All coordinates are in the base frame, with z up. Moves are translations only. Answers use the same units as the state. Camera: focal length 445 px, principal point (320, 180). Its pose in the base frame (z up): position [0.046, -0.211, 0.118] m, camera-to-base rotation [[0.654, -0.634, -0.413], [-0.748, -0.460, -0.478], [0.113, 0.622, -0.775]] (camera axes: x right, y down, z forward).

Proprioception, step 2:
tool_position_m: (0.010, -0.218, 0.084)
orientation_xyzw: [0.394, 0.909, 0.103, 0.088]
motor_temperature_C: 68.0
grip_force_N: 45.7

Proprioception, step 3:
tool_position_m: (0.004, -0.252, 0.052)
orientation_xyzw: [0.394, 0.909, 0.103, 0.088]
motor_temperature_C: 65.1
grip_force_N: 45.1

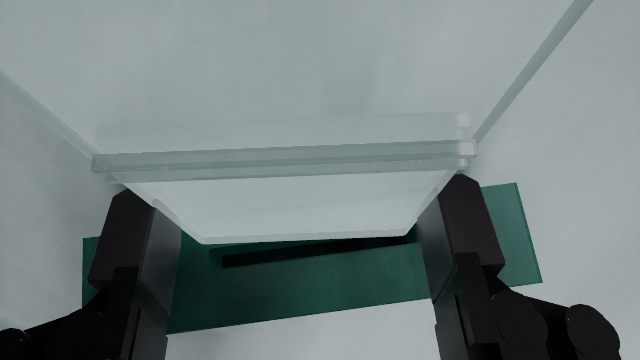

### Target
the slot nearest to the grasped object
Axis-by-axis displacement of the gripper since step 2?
(-0.006, -0.034, -0.032)

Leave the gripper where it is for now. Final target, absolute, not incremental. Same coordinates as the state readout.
(0.004, -0.252, 0.052)
